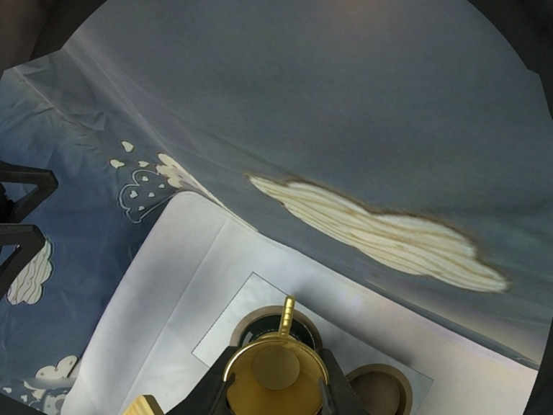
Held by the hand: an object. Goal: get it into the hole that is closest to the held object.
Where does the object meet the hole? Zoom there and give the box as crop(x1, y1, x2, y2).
crop(220, 285, 350, 415)
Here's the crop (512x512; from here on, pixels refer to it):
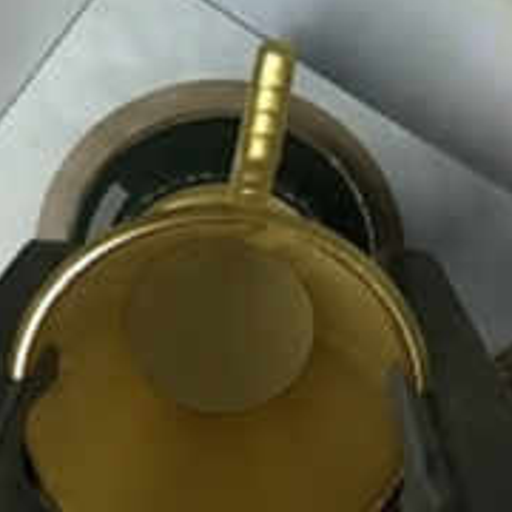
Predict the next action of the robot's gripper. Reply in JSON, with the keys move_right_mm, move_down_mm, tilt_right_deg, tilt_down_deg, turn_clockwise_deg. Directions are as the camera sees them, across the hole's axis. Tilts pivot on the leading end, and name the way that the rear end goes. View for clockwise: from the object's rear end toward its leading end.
{"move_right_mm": -0.2, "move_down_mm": -0.3, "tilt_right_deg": 0, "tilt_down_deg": -4, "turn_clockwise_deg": 0}
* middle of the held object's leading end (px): (221, 261)
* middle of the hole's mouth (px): (219, 257)
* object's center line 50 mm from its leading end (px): (220, 311)
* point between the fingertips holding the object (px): (227, 283)
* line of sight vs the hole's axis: 2°
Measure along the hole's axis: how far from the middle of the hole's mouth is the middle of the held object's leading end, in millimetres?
Unclear when looking along the axis: about 7 to 27 mm. A side view would help.
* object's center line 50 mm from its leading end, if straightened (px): (222, 280)
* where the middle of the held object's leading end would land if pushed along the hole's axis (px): (220, 259)
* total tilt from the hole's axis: 4°
